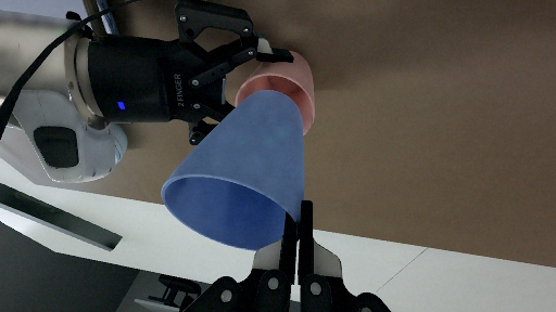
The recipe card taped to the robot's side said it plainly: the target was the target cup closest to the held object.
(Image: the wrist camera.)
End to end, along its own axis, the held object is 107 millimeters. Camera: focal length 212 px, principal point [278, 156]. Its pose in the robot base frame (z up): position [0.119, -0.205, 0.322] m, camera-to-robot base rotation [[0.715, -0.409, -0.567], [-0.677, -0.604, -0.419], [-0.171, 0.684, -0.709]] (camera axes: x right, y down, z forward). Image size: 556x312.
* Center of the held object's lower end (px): [271, 116]
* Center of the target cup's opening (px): [274, 112]
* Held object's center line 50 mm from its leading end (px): [257, 153]
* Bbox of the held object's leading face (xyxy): [243, 89, 301, 139]
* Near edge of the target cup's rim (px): [286, 78]
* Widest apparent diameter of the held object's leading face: 60 px
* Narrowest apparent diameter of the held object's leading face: 48 px
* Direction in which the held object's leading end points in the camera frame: [0.21, -0.70, 0.69]
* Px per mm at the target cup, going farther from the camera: 0.9
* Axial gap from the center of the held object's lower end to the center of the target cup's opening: 13.7 mm
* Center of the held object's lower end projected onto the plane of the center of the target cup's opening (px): [274, 108]

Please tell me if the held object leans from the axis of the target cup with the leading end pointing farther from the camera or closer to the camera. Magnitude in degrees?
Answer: Closer, 1.9°

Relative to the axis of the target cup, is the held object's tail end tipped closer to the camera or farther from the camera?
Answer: Farther

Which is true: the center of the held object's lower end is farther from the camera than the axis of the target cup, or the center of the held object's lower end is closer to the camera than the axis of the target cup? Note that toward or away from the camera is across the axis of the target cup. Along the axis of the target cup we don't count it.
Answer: Closer

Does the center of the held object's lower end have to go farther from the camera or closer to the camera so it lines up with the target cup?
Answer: Farther

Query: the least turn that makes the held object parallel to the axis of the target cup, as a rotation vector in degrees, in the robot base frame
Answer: [0, 2, 0]

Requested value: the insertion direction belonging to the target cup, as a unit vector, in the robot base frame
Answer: [0.00, 0.00, -1.00]

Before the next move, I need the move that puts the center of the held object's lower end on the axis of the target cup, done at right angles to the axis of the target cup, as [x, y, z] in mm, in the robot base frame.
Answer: [-3.7, -2.9, 0.0]
